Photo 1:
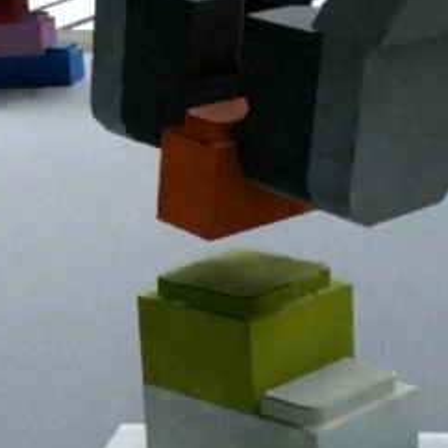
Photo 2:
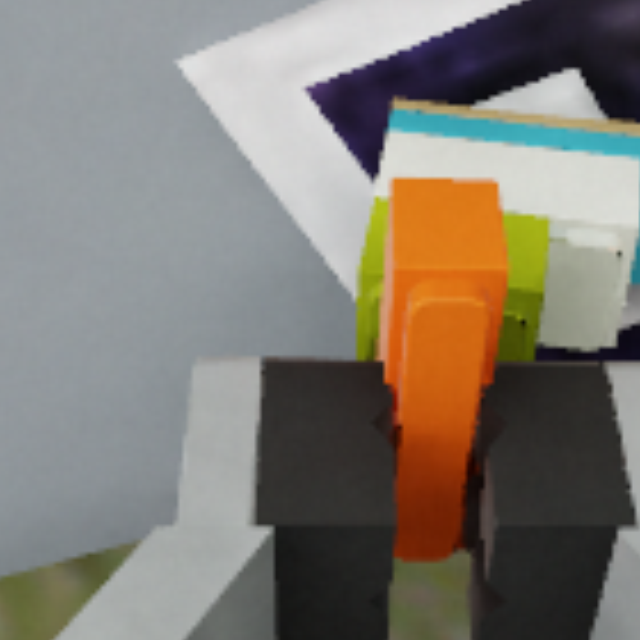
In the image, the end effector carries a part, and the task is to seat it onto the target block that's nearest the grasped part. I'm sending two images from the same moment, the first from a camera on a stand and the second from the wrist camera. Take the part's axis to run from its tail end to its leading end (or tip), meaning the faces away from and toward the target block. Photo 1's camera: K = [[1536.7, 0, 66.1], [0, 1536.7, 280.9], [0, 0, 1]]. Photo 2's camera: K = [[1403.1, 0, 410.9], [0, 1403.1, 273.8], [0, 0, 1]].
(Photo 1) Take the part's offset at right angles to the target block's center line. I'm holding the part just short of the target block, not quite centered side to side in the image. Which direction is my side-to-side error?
Rightward.
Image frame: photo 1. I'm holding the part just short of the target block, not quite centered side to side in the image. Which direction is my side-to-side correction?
Leftward.
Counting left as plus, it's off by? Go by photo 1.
-5.1 mm
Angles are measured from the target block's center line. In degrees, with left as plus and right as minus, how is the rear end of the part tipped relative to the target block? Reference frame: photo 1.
-7°
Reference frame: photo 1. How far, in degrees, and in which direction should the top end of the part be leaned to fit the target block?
7° to the left
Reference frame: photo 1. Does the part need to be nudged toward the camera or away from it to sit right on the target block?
Toward it
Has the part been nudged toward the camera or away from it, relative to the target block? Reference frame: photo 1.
Away from it
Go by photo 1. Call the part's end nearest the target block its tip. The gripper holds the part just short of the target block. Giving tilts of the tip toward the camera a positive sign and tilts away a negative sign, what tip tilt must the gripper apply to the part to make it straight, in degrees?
+6°
